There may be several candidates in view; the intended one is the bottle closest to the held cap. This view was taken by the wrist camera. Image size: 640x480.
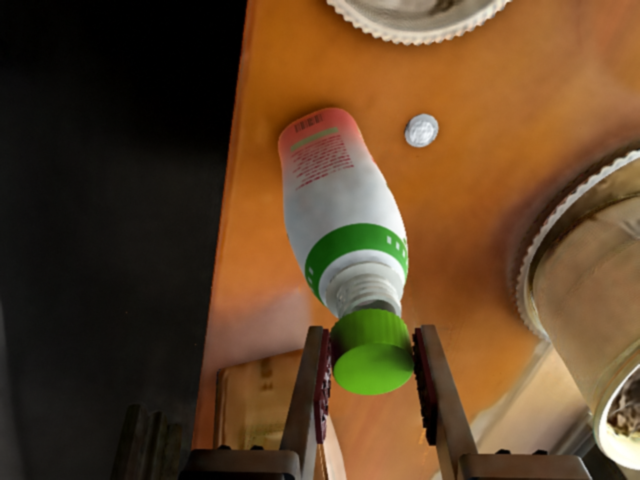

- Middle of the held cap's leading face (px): (368, 337)
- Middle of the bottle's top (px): (371, 318)
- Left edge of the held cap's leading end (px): (329, 345)
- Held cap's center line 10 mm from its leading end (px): (371, 357)
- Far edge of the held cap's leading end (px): (375, 362)
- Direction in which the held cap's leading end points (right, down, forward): [-0.04, -0.58, 0.81]
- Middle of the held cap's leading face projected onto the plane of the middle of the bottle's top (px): (364, 322)
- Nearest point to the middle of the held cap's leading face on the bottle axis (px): (375, 333)

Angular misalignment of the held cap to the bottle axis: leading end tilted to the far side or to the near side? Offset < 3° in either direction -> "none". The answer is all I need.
none

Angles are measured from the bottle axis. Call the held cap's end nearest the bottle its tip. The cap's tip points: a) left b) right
b

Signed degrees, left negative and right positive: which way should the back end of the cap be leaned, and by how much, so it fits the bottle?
+4°

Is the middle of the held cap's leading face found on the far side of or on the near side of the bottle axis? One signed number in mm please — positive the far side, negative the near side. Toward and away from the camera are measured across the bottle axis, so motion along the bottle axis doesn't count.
1.2
